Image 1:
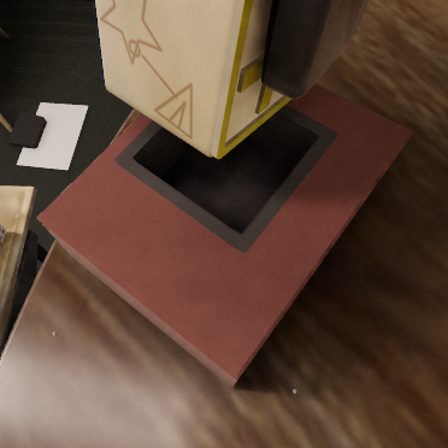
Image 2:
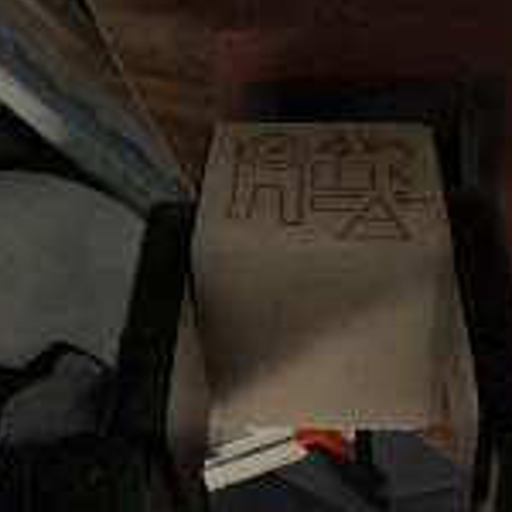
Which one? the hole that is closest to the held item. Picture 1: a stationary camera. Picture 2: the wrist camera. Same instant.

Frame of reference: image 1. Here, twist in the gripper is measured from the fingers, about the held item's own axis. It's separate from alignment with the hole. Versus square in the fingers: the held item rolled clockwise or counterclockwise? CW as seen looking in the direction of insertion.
clockwise
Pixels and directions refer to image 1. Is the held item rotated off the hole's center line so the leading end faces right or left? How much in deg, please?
left, 8.8°
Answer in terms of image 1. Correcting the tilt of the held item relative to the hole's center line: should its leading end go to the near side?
no
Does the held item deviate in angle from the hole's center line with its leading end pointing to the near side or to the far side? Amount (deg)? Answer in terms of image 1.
near side, 11.8°
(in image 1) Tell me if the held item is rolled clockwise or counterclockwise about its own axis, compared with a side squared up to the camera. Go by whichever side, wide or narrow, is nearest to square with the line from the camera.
clockwise
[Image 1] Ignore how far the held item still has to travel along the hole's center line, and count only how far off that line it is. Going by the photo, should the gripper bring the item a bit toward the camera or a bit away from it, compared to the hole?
A bit toward the camera, 6.8 mm.
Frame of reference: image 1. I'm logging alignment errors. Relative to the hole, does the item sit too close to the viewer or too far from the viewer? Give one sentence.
It sits too far from the viewer.
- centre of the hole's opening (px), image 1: (224, 147)
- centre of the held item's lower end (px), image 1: (201, 93)
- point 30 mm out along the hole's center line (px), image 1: (228, 31)
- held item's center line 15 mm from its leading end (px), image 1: (210, 22)
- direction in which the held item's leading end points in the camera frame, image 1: [-0.08, 0.57, 0.82]
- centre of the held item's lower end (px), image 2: (322, 209)
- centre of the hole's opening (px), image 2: (375, 169)
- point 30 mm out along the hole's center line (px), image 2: (386, 328)
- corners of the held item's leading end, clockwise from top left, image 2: (210, 120), (430, 115), (423, 289), (224, 293)
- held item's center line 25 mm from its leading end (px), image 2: (323, 317)
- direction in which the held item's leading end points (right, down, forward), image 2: [0.03, -0.44, 0.90]
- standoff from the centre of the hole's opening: 10.0 mm
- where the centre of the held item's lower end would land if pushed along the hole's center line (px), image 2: (321, 161)
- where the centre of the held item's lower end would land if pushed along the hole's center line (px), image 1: (202, 124)
